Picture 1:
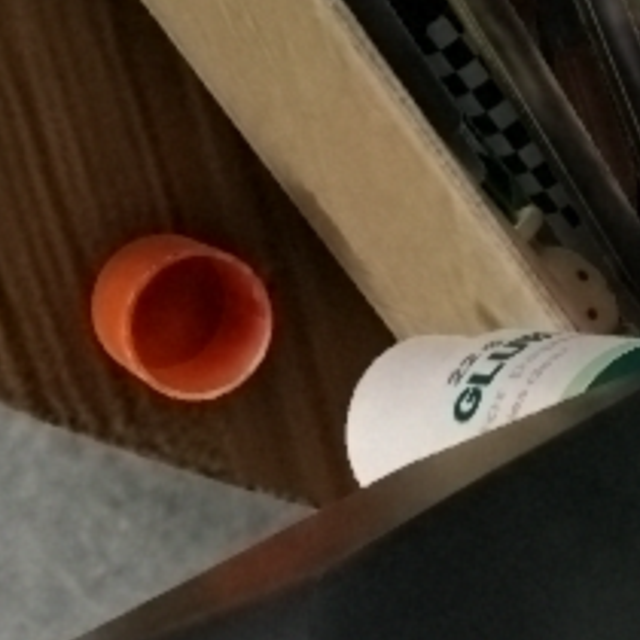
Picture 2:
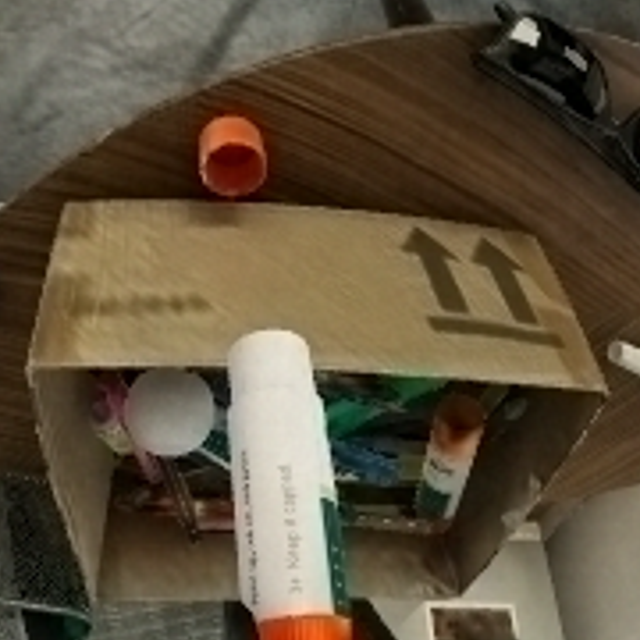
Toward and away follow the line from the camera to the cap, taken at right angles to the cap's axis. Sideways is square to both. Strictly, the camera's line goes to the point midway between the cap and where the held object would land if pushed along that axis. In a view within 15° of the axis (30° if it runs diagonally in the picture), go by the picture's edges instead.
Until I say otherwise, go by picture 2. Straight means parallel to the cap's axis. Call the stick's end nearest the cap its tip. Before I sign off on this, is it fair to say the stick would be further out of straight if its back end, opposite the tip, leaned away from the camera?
Yes
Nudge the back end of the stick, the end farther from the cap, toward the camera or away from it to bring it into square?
Toward the camera
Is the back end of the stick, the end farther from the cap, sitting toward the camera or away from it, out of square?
Away from it
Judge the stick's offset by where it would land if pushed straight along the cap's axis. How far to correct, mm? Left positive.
3.7 mm
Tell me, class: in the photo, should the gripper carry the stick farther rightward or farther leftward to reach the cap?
It should carry it farther leftward.
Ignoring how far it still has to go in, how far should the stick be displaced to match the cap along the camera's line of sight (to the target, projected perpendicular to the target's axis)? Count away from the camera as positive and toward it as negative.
-1.9 mm
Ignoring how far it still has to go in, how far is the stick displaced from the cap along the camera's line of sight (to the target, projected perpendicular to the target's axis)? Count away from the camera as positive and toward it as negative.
+1.9 mm
